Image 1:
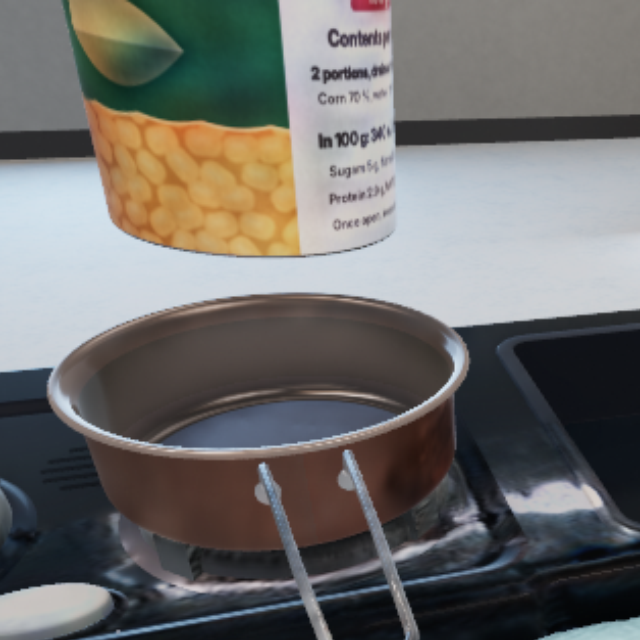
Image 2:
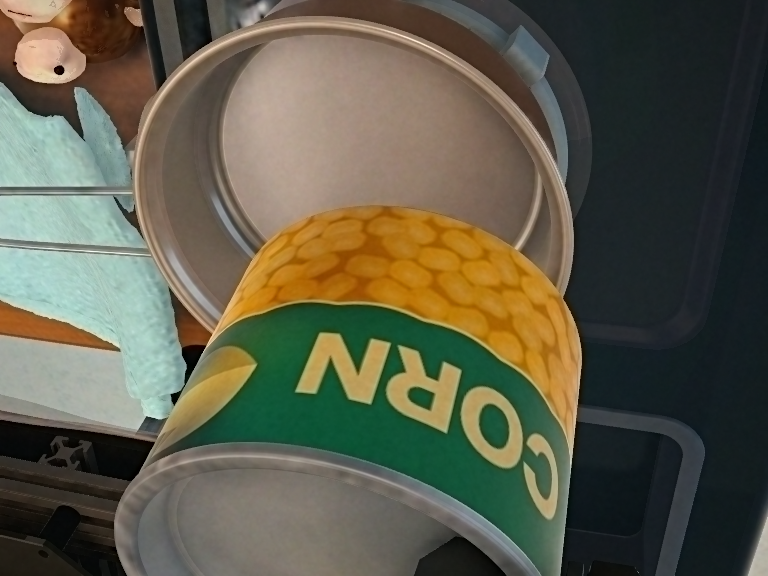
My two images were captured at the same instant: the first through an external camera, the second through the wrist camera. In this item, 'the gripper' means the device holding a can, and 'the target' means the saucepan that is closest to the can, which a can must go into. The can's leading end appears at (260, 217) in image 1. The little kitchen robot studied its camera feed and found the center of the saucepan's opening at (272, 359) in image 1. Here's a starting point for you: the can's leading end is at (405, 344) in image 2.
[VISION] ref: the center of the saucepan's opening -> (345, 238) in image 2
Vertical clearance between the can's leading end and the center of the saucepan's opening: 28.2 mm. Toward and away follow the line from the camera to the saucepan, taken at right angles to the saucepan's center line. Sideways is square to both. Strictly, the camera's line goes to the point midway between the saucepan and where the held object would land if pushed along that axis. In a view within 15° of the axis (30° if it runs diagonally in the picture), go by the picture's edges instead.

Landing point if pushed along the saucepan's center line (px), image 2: (432, 260)
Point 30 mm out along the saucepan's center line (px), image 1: (246, 233)
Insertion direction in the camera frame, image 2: [0.23, -0.59, 0.78]
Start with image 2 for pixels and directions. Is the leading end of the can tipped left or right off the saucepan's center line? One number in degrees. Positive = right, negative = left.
-1
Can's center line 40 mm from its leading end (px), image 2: (352, 518)
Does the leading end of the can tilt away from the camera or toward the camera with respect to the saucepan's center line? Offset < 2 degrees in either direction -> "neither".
Toward
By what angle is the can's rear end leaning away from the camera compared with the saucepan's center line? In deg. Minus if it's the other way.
4
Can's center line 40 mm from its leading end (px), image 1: (237, 24)
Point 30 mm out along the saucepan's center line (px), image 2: (304, 323)
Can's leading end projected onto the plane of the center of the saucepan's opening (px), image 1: (281, 329)
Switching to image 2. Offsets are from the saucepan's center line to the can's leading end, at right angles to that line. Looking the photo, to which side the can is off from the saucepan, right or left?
Right
